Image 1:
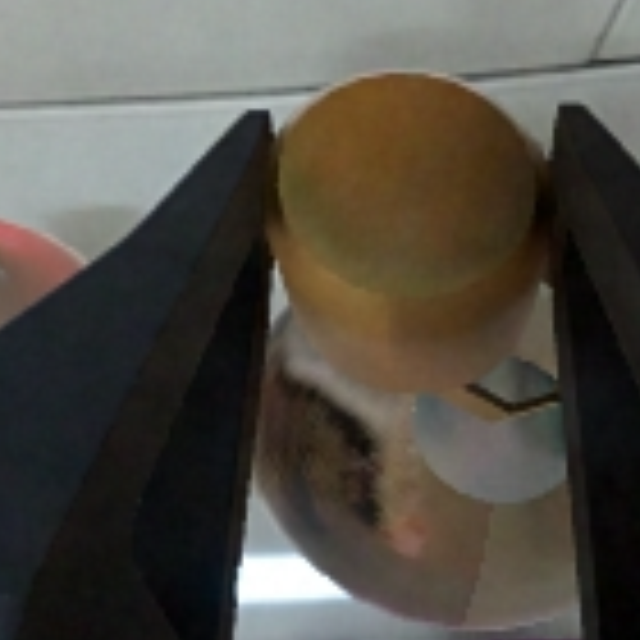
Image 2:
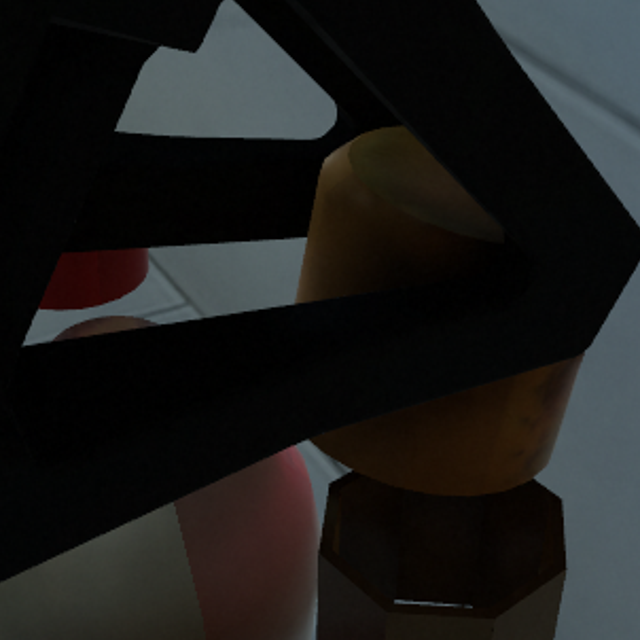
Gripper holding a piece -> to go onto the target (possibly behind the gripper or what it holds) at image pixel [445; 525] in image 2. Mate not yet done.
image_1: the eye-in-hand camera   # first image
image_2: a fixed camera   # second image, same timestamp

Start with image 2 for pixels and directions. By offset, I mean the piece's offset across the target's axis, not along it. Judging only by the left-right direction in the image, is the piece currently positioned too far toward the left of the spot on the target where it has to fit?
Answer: Yes
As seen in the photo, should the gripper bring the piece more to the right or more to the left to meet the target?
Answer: It should bring it more to the right.
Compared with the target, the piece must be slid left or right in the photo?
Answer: Right
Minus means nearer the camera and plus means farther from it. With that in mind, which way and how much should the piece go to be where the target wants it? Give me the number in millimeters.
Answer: -15.5 mm
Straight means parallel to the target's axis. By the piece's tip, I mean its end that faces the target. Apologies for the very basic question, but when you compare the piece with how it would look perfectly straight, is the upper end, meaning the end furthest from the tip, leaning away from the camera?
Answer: Yes
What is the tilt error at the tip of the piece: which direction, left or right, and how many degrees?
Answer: Left, 10°
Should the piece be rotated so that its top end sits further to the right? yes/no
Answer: no
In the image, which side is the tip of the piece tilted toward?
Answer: Left
